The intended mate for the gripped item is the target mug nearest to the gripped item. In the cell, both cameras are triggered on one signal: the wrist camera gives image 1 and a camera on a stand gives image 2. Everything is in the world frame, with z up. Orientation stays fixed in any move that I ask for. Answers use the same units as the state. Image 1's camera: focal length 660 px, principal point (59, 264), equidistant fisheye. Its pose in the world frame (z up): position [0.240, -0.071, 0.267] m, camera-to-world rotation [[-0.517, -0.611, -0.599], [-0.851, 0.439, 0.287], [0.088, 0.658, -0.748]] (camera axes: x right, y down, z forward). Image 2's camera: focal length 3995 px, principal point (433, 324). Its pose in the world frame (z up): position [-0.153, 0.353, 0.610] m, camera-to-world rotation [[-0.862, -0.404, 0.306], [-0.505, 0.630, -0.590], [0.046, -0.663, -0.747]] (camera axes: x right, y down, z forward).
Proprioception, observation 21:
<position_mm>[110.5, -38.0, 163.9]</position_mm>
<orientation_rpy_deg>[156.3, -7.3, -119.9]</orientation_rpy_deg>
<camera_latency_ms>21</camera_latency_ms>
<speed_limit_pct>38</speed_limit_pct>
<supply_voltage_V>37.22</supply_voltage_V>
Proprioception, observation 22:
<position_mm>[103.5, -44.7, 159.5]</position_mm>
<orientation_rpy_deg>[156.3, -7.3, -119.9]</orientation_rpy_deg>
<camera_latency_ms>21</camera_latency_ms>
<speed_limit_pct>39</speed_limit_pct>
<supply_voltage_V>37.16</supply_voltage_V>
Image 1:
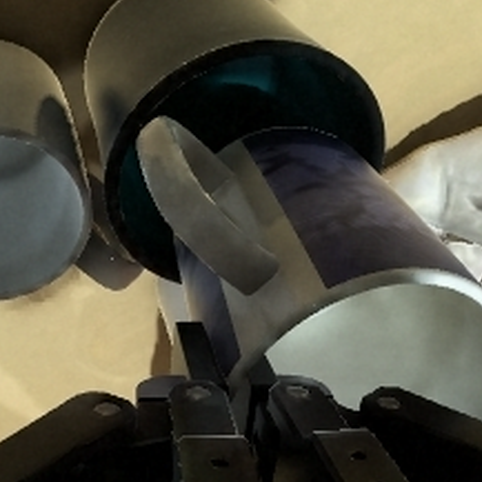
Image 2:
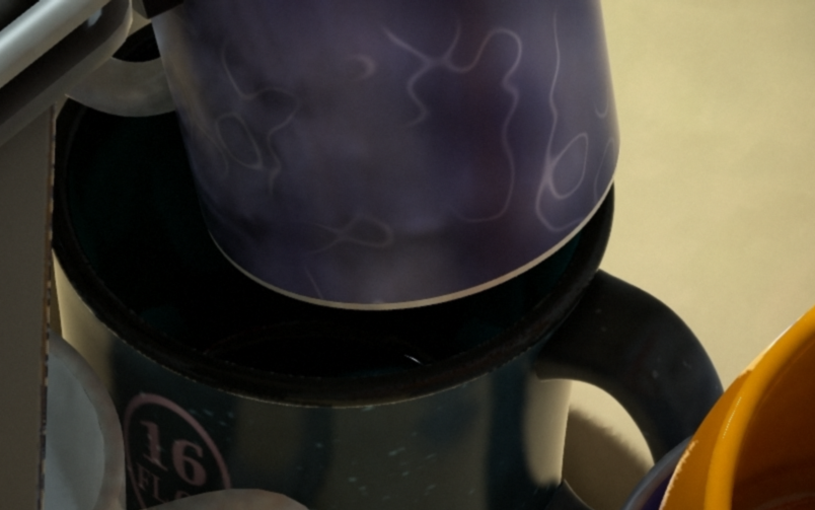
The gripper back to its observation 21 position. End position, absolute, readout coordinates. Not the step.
[110.5, -38.0, 163.9]
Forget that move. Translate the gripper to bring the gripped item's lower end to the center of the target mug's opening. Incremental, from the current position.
[15.4, 0.9, -10.2]
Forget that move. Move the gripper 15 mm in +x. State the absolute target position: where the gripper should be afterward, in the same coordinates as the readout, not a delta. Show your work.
Now at [103.5, -44.7, 159.5]
Move by [15.0, 0.0, 0.0]
x: 103.5 + 15.0 = 118.5
y: -44.7 + 0.0 = -44.7
z: 159.5 + 0.0 = 159.5
So: [118.5, -44.7, 159.5]
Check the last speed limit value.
39%
